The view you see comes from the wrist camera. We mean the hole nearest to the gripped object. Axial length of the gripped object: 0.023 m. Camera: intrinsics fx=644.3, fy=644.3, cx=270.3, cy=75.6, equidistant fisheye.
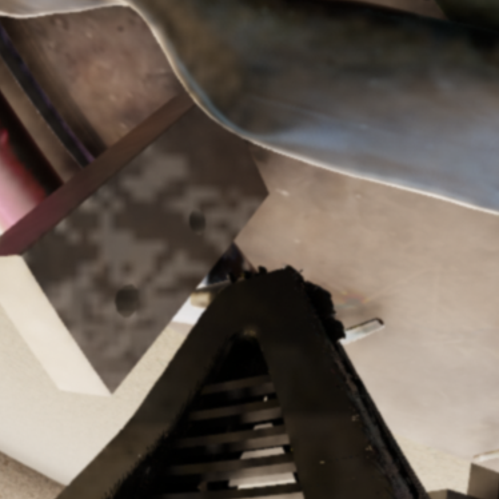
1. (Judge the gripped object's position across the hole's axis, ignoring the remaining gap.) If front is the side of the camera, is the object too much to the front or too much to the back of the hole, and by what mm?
Too much to the front, 3.5 mm.
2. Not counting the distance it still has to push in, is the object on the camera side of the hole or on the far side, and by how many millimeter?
On the camera side, 3.5 mm.
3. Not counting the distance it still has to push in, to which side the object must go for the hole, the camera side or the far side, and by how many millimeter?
To the far side, 3.5 mm.
